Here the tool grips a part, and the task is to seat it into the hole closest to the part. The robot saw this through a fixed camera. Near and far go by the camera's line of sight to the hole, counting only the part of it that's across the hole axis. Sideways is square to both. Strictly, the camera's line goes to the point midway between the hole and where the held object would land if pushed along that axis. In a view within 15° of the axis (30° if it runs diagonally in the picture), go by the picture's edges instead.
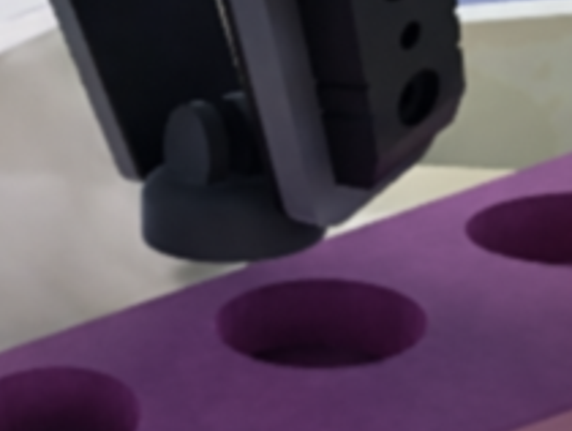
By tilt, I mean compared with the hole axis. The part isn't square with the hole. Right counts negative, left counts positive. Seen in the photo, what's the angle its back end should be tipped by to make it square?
3.9°
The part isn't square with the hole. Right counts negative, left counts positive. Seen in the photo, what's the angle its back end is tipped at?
-3.9°
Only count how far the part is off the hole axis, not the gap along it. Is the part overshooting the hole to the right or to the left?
left
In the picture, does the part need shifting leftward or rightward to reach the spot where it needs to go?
It needs shifting rightward.
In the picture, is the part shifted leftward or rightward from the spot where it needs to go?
It's shifted leftward.
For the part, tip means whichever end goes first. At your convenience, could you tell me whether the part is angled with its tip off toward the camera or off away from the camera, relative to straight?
Toward
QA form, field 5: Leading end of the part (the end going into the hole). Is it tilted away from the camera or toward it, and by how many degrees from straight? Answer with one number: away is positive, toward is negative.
-3.1°
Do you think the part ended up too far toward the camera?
No
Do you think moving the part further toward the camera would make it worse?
No
